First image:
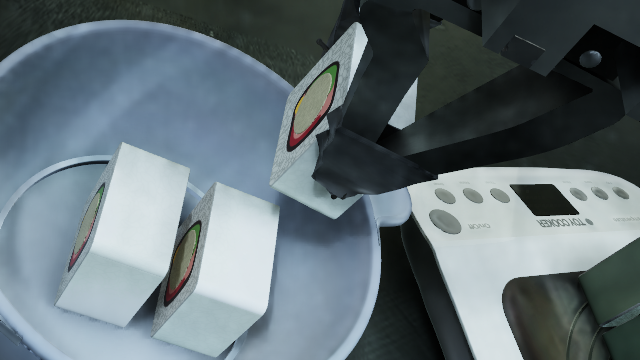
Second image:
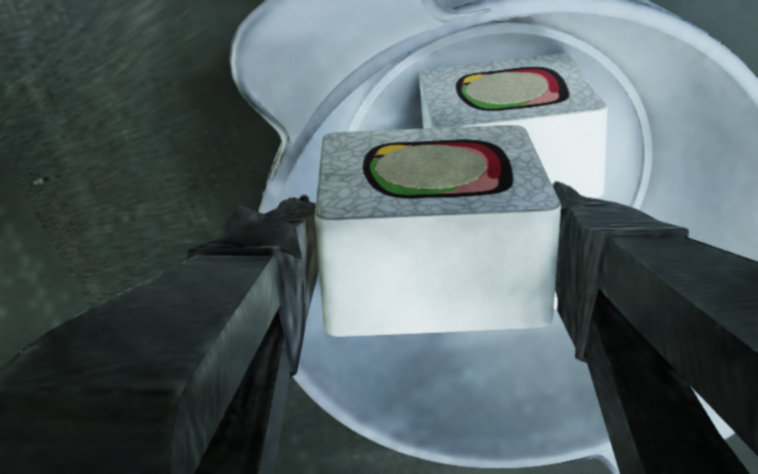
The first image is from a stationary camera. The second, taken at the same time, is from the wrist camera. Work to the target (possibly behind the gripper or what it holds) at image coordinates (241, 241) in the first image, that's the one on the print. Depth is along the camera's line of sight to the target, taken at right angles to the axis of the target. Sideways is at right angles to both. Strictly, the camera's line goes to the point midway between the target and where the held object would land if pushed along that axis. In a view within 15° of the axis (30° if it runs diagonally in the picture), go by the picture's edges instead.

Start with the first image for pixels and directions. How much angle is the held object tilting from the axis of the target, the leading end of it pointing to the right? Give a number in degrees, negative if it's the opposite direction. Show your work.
Leading end at [251, 172]
50 mm back along its center line: [347, 71]
If it were straight, that would be at [336, 69]
The difference has a component of 9.4 px to the right
At about 3.91 px/mm, that's 9.4 / 3.91 = 2.4 mm
Its tail end leans asin(2.4 / 50) = 3° that way, so its leading end points to the left
So: -3

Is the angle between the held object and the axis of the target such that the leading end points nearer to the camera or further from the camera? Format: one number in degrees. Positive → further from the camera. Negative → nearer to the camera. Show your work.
If it were straight, the held object would be seen about 42° from end-on
It's seen about 45° from end-on
Its tail end leans 45 - 42 = 3° further from the camera, so its leading end points nearer to the camera
So: -3

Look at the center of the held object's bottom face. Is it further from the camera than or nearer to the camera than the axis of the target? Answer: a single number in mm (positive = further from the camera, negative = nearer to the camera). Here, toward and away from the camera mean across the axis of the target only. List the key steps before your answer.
The first image: leading end at [251, 172], target at [241, 241]
The second image: leading end at [420, 191], target at [521, 164]
Let g be the gap along the axis, d the offset away from the first image's camera, and s the offset to the right in the first image
s ≈ -11.1 mm
In the first image it looks 17.2 mm out along the axis: 0.62 g + 0.78 d + 0.03 s = 17.2
In the second image it looks -3.6 mm out along the axis: 0.49 g - 0.62 d - 0.61 s = -3.6
Solving: g = 3.6 mm, d = 19.6 mm
So: 19.6
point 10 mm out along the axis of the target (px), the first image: [257, 225]
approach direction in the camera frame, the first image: [-0.49, 0.51, 0.71]
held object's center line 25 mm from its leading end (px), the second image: [429, 246]
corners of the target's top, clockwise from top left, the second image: [435, 129], [605, 108], [602, 198], [442, 217]
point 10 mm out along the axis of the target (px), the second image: [530, 186]
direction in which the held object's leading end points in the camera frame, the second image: [-0.02, -0.46, 0.89]
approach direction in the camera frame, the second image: [-0.05, -0.52, 0.85]
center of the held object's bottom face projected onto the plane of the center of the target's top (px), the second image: [419, 183]
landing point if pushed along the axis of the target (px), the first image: [246, 178]
